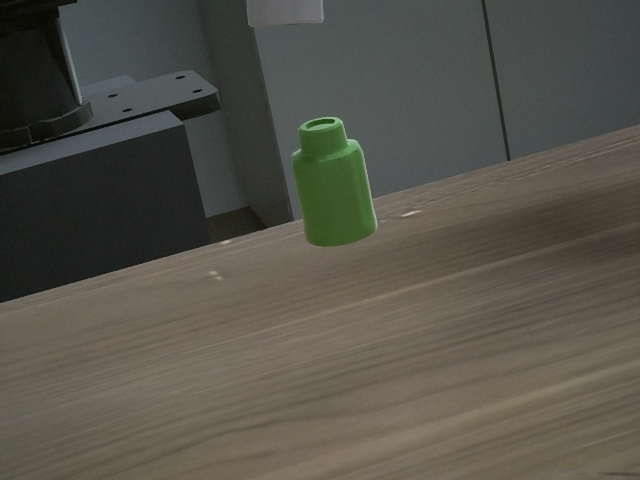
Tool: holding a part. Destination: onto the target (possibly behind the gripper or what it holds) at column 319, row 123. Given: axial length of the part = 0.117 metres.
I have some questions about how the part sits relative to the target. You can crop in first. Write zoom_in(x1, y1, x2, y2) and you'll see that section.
zoom_in(180, 0, 370, 190)
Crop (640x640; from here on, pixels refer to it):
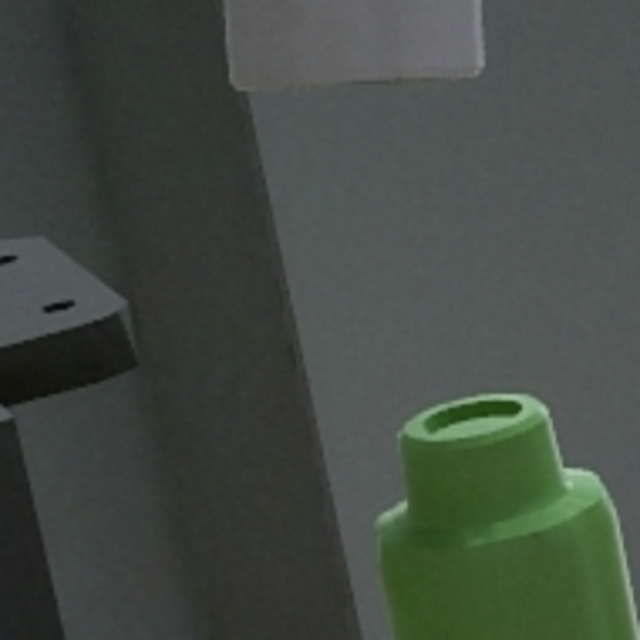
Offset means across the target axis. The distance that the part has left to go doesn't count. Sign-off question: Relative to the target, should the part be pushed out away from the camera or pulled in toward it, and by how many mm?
In toward the camera, 1.3 mm
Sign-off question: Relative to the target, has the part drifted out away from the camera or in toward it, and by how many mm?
Out away from the camera, 1.3 mm
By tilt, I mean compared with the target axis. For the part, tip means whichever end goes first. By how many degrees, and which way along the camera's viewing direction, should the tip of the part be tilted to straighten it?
14° away from the camera
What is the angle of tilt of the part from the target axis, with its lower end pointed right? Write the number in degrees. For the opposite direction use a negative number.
-8
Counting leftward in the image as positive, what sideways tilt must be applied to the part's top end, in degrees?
8°
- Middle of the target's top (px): (471, 416)
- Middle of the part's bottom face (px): (357, 83)
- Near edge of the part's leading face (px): (361, 81)
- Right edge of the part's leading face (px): (484, 75)
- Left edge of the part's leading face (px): (230, 91)
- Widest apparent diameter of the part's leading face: 254 px
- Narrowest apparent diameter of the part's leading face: 5 px
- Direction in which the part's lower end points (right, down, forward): [0.06, 0.99, 0.11]
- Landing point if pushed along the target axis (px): (426, 420)
